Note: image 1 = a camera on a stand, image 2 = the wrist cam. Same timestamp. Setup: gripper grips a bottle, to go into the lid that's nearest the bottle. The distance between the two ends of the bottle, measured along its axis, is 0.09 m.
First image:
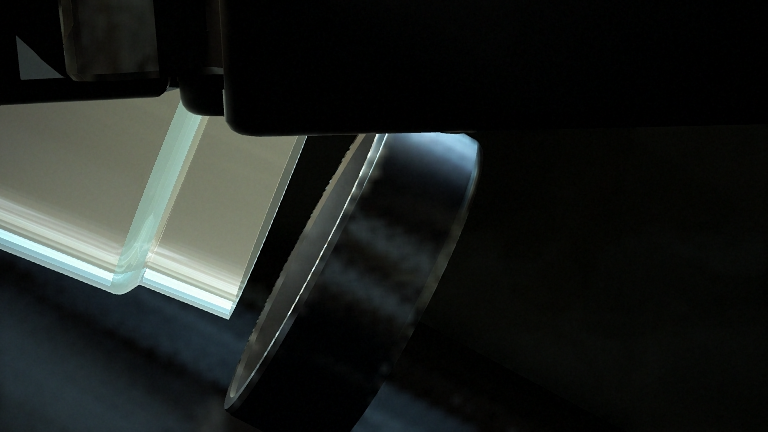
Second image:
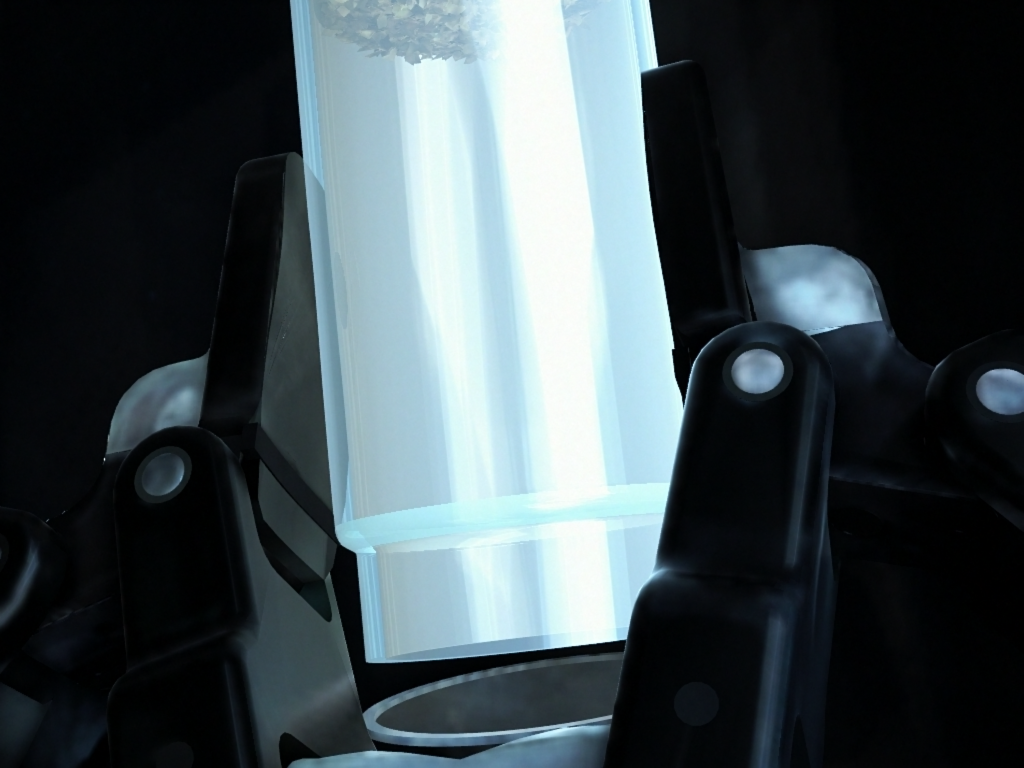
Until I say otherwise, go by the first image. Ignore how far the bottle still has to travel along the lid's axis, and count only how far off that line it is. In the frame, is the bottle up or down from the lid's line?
It's up from the line in the frame.

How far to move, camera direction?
0.6 mm toward the camera.

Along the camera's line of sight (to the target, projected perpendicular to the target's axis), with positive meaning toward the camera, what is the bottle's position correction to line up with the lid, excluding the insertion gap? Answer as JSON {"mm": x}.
{"mm": 0.6}

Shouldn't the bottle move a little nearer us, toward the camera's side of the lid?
Yes

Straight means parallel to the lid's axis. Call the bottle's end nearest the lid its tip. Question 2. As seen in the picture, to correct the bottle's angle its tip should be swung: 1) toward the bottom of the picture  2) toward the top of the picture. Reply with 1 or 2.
1
